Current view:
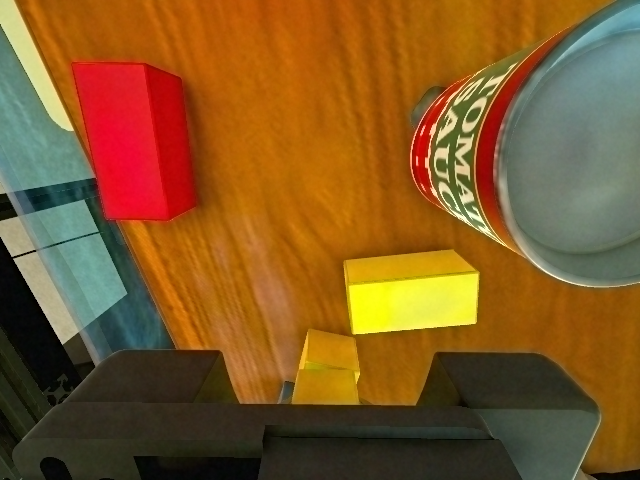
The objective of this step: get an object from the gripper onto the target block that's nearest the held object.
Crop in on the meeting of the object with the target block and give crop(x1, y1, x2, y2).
crop(270, 320, 410, 460)
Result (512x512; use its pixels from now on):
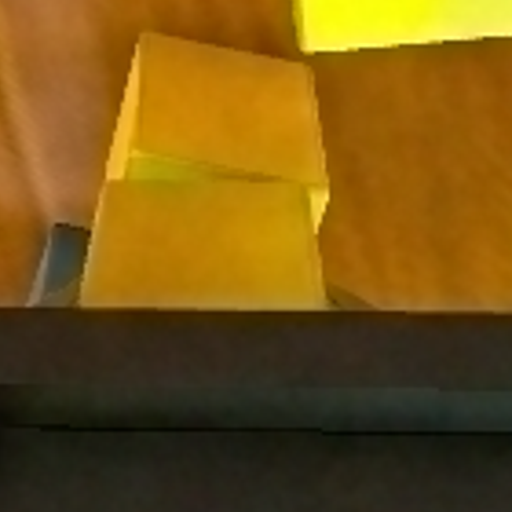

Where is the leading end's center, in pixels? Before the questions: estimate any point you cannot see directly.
(206, 279)

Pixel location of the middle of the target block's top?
(207, 251)

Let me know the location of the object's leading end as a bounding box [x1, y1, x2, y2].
[101, 176, 309, 379]

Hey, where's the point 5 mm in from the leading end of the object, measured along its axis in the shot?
(206, 302)

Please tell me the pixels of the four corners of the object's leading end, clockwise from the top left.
(101, 176), (309, 177), (308, 379), (105, 378)

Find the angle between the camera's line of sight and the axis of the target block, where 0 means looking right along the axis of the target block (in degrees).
45

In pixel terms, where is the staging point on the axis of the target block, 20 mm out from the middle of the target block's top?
(208, 375)

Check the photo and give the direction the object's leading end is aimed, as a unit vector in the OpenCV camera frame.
[0.02, -0.11, 0.99]

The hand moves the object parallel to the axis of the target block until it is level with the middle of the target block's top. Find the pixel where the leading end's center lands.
(206, 250)

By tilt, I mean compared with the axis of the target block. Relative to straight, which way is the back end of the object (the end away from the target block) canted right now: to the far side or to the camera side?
Camera side

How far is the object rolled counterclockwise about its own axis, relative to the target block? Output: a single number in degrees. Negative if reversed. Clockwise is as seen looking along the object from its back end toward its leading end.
+14
